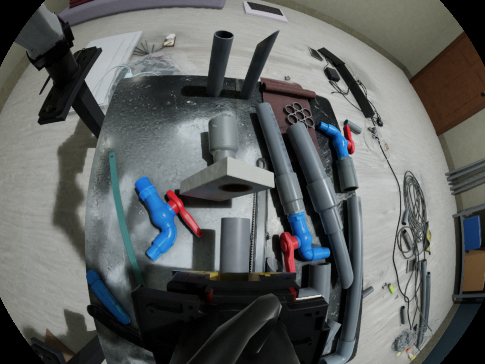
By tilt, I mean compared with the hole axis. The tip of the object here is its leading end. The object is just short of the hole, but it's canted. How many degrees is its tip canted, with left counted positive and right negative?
-1.6°
